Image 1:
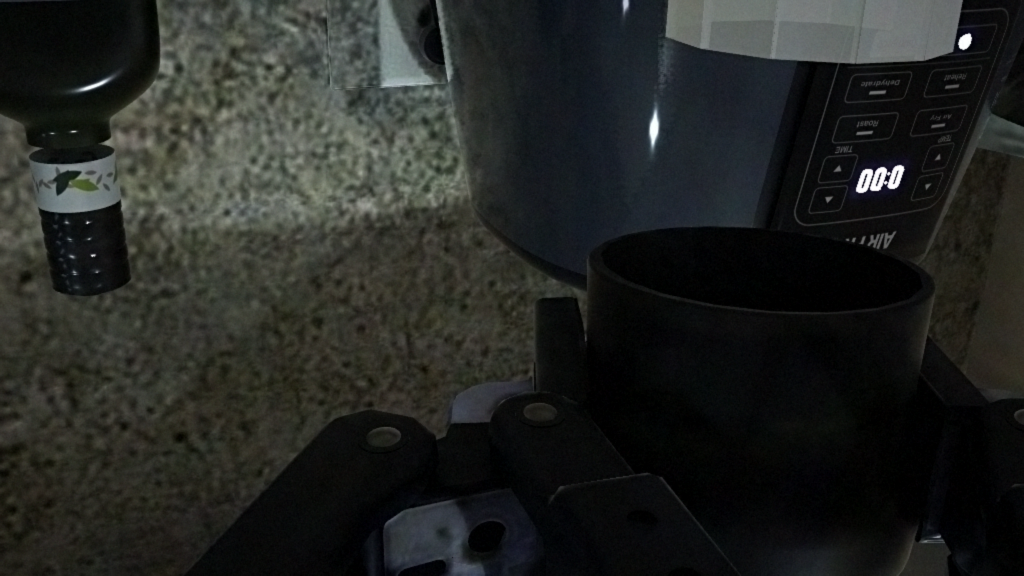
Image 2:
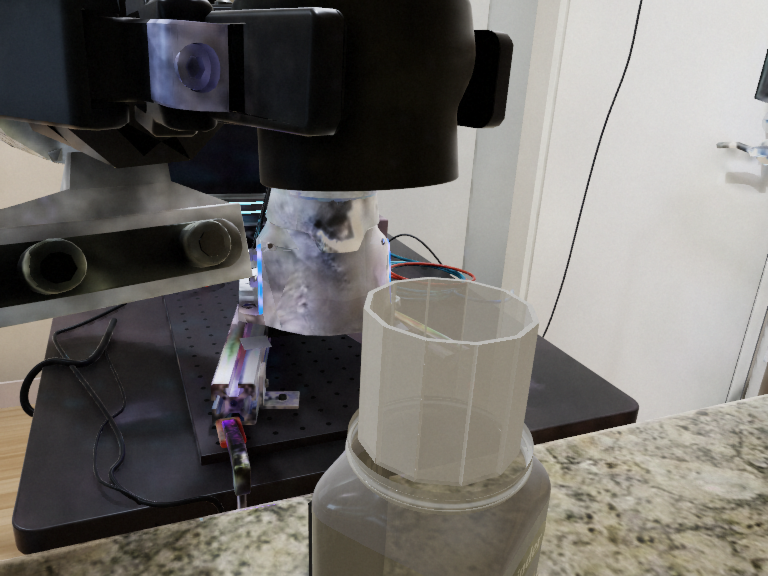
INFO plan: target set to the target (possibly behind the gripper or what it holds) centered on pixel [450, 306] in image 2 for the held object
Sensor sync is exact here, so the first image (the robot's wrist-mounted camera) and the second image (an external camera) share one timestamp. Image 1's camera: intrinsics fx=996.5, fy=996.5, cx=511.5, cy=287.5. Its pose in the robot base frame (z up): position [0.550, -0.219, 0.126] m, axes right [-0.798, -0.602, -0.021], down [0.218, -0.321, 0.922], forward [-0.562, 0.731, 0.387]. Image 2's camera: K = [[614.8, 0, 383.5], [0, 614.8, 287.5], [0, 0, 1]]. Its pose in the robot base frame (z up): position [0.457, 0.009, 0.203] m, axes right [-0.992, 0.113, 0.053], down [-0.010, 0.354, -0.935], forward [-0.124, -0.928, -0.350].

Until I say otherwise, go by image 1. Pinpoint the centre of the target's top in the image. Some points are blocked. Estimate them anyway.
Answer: (802, 38)
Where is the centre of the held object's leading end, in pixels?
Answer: (756, 262)
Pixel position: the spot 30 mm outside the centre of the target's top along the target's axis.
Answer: (778, 227)
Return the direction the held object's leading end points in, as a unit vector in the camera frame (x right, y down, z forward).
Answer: [0.02, -0.96, -0.29]
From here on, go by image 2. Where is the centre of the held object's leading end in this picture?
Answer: (360, 179)
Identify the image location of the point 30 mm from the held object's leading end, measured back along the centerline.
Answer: (356, 45)
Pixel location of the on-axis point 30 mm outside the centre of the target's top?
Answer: (462, 181)
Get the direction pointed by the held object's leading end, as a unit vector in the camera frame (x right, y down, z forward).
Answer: [0.01, 0.96, 0.28]
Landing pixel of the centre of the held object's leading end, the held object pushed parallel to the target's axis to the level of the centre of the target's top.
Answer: (355, 286)
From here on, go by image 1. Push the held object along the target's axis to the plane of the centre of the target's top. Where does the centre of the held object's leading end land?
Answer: (781, 65)
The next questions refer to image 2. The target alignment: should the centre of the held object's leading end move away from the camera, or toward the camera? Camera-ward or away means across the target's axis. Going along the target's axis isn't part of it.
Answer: Toward
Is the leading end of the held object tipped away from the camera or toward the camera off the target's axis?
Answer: Toward
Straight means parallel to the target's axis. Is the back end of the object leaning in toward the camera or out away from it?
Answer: away
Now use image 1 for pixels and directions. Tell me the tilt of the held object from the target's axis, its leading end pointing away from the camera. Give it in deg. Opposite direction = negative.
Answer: 6
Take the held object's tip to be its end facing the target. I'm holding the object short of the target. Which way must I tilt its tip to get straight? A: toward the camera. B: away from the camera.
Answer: A
